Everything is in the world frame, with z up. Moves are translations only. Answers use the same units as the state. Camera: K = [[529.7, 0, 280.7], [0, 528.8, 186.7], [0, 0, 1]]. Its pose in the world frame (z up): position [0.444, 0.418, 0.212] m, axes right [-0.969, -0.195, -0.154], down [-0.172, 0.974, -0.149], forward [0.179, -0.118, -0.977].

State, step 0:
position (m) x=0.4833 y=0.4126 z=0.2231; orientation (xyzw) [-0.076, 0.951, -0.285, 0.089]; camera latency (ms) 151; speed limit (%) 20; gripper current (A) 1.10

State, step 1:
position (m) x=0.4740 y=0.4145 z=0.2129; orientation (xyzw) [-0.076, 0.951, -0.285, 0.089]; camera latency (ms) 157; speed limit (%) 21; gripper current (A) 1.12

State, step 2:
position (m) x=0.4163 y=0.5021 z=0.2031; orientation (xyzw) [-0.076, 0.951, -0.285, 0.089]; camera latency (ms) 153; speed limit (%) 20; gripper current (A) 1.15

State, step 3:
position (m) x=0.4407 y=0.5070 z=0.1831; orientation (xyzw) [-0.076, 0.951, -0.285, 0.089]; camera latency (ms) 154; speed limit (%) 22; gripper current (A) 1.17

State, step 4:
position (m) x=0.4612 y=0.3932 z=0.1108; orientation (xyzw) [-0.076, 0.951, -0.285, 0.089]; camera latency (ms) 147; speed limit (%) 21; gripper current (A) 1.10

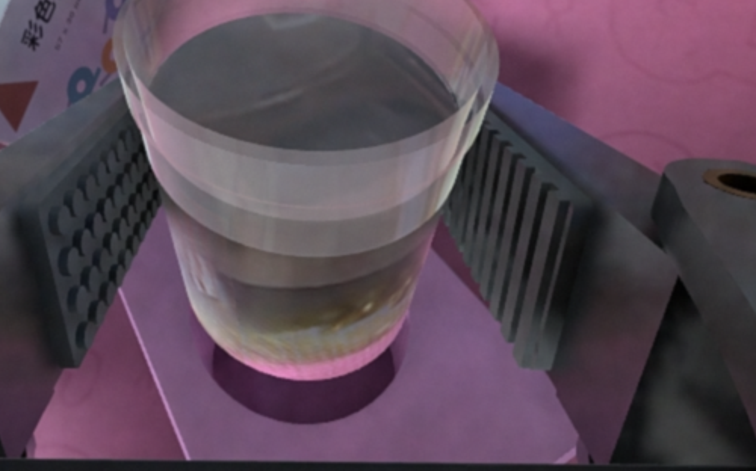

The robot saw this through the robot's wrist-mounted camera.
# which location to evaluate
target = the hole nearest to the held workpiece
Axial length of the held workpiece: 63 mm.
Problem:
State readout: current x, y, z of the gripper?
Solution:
x=0.4612 y=0.3932 z=0.1108

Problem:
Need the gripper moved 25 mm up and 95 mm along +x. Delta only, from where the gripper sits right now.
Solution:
x=0.0950 y=0.0000 z=0.0250

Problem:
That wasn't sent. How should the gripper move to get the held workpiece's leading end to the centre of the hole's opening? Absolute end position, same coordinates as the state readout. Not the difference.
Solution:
x=0.4603 y=0.4024 z=0.1012
